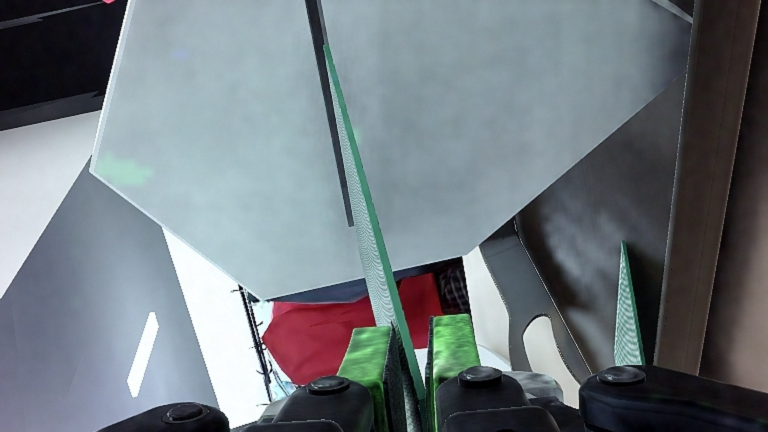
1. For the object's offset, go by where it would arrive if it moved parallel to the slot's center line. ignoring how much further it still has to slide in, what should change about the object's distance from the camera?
make it closer

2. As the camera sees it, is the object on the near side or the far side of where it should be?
the far side

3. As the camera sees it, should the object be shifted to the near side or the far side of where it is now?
the near side

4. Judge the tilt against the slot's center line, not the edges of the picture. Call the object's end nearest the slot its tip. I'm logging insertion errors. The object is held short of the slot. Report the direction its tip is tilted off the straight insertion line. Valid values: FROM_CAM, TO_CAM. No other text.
TO_CAM

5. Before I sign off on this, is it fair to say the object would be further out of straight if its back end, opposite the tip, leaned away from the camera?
Yes

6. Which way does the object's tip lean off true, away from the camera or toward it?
Toward
